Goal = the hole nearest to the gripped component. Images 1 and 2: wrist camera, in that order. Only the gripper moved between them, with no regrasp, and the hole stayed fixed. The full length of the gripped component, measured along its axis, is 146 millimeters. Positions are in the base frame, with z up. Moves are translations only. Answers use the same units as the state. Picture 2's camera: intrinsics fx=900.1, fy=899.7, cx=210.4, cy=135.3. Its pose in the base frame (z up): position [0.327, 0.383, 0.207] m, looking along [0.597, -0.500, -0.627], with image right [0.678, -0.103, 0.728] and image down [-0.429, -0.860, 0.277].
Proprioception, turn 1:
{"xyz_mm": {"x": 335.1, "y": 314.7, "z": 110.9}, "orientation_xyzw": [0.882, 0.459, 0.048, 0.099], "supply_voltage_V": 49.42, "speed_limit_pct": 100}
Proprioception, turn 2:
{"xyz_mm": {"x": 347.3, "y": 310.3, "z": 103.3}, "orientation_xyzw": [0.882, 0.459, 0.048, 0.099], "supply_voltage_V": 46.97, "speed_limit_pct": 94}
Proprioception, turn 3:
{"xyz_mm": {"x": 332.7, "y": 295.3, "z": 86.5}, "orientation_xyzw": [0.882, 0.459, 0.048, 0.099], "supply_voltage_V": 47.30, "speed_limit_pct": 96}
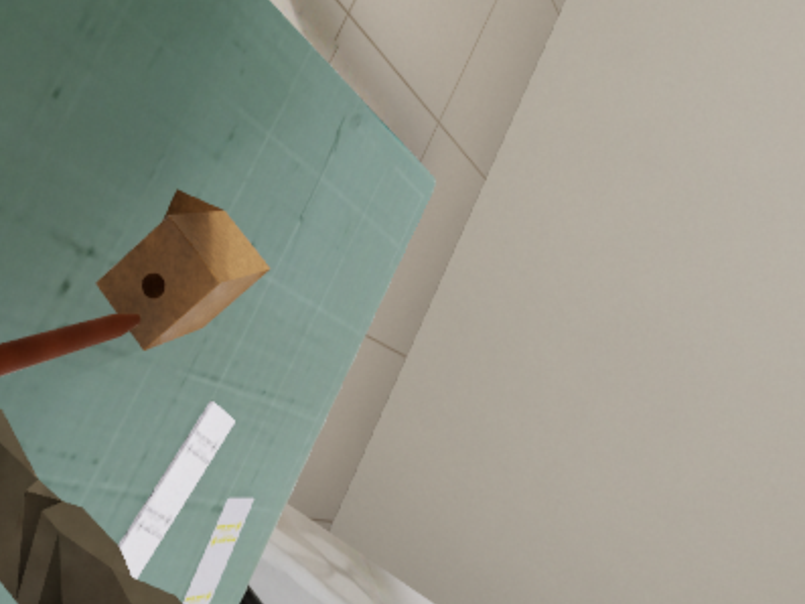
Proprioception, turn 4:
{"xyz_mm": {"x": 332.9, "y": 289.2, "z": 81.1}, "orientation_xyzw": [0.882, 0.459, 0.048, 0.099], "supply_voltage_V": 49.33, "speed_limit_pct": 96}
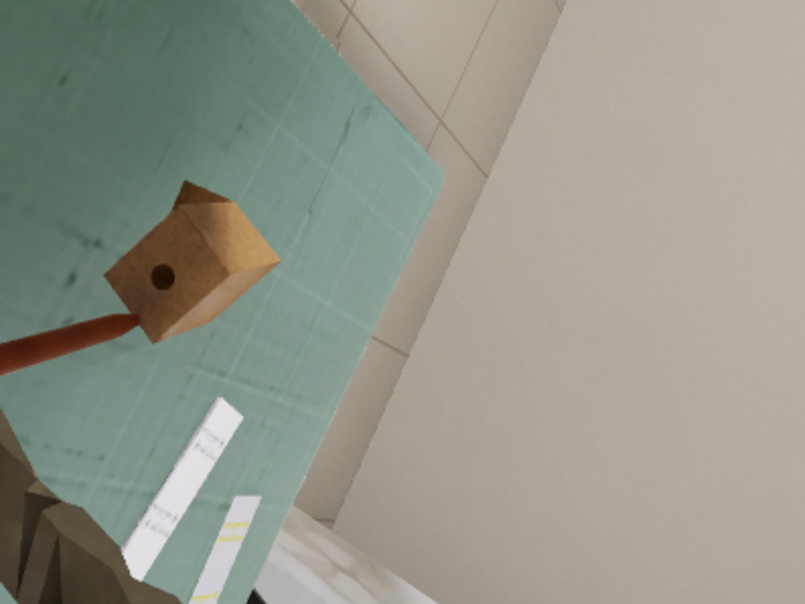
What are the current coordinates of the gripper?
{"x": 332.9, "y": 289.2, "z": 81.1}
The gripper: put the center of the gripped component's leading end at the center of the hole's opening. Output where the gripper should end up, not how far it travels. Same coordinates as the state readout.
{"x": 345.3, "y": 296.6, "z": 81.2}
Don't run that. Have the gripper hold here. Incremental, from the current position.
{"x": 0.0, "y": 0.0, "z": 0.0}
